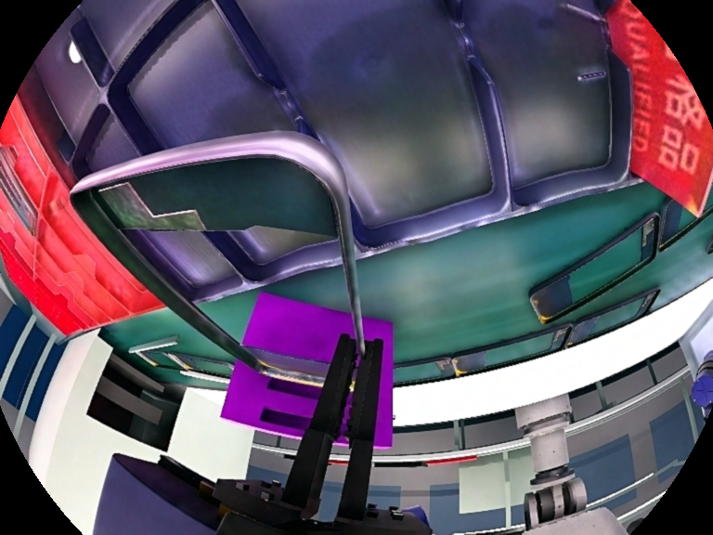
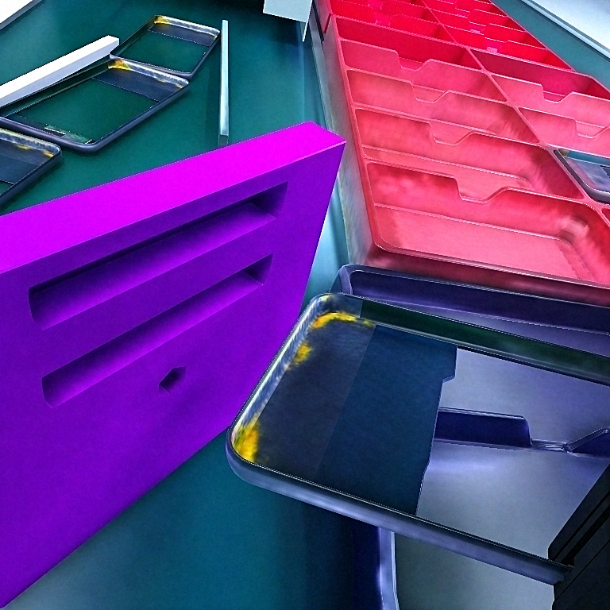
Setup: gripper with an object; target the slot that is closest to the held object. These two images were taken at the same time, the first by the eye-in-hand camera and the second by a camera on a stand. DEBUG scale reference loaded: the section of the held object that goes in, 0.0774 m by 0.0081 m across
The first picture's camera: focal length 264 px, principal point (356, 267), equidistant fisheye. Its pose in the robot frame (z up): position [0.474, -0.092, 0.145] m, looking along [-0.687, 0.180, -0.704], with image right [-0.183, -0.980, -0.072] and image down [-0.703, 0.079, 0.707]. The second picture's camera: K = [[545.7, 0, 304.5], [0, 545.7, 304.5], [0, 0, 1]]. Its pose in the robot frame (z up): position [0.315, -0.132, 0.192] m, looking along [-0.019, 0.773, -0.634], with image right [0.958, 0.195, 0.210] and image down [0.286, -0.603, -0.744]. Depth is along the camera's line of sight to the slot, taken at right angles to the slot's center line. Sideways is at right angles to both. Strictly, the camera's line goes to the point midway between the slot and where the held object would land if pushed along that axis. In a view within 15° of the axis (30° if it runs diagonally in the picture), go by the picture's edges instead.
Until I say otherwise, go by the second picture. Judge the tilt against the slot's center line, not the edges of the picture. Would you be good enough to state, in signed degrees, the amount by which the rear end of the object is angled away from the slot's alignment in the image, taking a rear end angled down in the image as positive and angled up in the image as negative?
-21°

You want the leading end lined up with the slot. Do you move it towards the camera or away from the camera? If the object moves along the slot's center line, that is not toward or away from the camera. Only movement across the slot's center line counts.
Towards

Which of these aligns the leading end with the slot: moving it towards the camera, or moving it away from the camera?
Towards

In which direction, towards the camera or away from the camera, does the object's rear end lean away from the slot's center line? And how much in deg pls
Away, 4 degrees

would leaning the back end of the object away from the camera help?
no

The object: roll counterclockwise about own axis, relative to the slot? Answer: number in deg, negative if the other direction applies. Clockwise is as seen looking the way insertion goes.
-4

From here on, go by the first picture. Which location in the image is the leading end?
(313, 380)

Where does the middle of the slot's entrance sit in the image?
(318, 392)

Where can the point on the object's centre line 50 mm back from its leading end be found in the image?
(292, 361)

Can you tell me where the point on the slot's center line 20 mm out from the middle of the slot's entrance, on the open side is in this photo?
(322, 385)

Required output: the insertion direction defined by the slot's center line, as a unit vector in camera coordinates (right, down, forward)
[-0.28, 0.66, 0.69]

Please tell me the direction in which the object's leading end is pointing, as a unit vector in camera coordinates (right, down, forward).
[0.06, 0.58, 0.81]

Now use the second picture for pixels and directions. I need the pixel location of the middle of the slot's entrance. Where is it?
(177, 320)

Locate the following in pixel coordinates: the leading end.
(274, 362)

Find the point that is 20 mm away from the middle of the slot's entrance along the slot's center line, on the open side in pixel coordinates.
(227, 359)

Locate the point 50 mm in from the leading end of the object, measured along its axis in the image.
(458, 413)

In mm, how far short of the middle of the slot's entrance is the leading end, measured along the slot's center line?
30 mm

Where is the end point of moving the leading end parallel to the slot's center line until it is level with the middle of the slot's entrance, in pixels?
(198, 305)

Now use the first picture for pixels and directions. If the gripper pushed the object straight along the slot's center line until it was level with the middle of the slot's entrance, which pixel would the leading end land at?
(308, 391)
